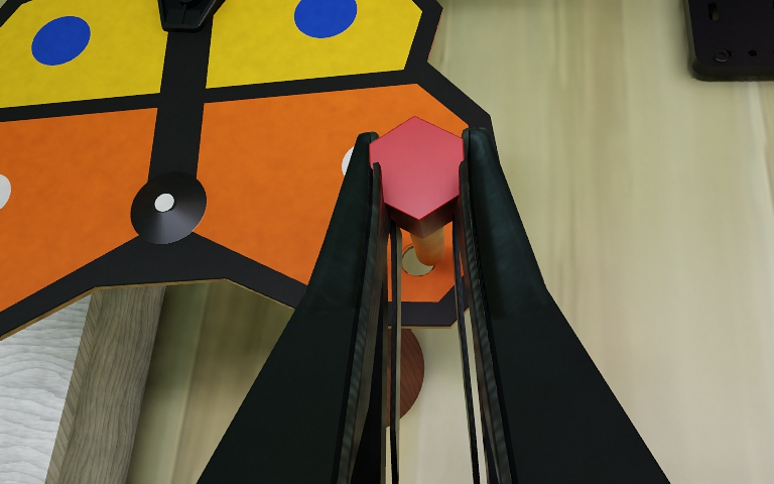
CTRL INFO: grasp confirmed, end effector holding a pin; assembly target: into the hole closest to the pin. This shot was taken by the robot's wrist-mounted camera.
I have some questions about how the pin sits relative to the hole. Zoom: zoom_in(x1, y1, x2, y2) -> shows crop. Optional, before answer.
zoom_in(380, 170, 520, 310)
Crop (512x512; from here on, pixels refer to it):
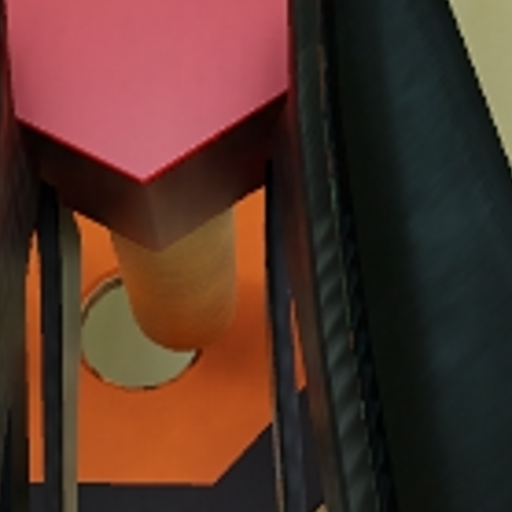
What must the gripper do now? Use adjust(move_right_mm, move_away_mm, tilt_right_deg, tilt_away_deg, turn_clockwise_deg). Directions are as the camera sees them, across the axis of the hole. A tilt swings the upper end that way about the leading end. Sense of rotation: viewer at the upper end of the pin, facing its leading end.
adjust(-3.8, 0.2, 0, 13, 0)
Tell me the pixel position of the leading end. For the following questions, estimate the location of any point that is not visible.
(184, 302)
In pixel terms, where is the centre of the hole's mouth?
(139, 326)
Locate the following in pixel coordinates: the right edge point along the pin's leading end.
(236, 292)
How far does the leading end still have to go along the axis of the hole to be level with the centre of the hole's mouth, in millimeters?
3.7 mm
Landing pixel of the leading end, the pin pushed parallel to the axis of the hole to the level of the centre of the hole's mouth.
(187, 320)
